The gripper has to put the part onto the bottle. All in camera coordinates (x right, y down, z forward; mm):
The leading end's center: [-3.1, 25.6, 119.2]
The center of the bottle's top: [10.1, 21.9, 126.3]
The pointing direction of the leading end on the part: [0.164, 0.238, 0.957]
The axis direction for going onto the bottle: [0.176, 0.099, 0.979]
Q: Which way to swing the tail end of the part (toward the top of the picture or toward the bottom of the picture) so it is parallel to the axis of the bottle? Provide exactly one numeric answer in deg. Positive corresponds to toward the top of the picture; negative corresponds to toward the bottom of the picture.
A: -8
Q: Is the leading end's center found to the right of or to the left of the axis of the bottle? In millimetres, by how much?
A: Left, 11.8 mm
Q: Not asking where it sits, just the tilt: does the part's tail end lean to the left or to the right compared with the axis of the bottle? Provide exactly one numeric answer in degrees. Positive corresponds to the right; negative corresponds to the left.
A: +1
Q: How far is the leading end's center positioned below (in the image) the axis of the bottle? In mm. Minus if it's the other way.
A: +4.4
